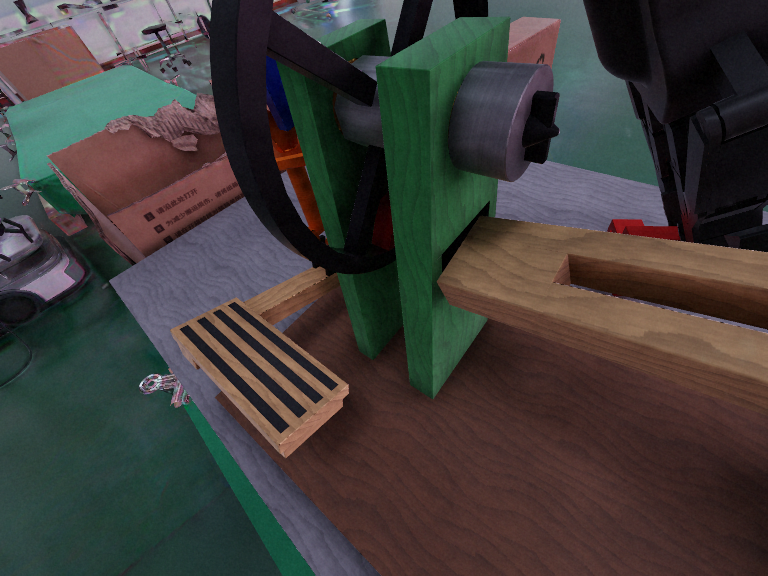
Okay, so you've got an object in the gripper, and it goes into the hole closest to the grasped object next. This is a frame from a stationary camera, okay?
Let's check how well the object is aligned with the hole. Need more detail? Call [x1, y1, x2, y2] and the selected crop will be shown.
[330, 140, 760, 570]
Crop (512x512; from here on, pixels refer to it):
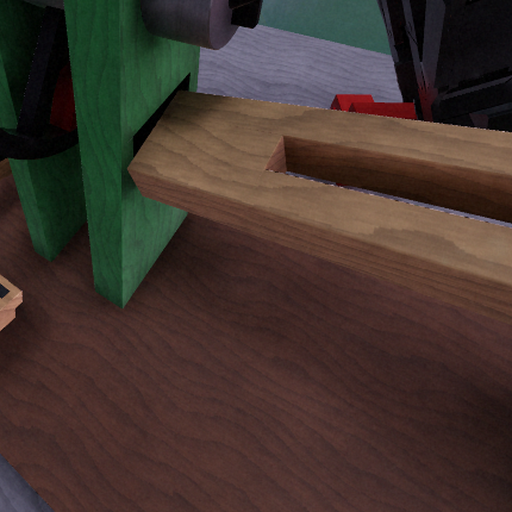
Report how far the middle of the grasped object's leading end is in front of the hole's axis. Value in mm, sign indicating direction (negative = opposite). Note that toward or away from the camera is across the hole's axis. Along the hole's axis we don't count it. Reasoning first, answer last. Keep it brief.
Leading end at (159, 142), hole at (163, 122)
Gap along the axis ≈ 2.1 mm
Pushed straight in, it lands at (154, 140)
Its miss has a component of 1.7 px toward the viewer
Scale that way ≈ 1.06 px/mm
Offset = 1.7 / 1.06 = 1.6 mm
Answer: +1.6
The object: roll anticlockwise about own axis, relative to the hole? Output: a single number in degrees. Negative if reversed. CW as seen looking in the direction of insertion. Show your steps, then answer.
Across its leading end, its midline runs from (133, 183) to (183, 105)
Matched to the hole, that would run from (130, 175) to (185, 112)
So it's rolled about 12° anticlockwise
Answer: +12
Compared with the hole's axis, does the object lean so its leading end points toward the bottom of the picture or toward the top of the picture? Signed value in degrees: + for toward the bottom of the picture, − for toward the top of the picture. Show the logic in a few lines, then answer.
Leading end at (159, 142)
50 mm back along its center line: (334, 183)
If it were straight, that would be at (326, 207)
The difference has a component of 25.3 px toward the top of the picture
At about 3.99 px/mm, that's 25.3 / 3.99 = 6.3 mm
Its back end leans asin(6.3 / 50) = 7° that way, so its leading end points toward the bottom of the picture
Answer: +7
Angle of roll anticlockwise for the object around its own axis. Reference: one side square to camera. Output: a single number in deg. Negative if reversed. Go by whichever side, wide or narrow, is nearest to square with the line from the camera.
-33
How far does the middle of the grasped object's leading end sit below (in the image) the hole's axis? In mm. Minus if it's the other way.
+6.5
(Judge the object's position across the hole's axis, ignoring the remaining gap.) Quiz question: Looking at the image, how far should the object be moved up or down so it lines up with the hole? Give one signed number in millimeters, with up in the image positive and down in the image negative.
+6.5 mm
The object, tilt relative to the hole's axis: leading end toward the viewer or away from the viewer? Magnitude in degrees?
10° away
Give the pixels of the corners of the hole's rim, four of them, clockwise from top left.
(190, 73), (186, 111), (135, 173), (134, 136)
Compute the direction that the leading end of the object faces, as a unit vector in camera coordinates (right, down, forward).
[-0.70, -0.26, 0.66]
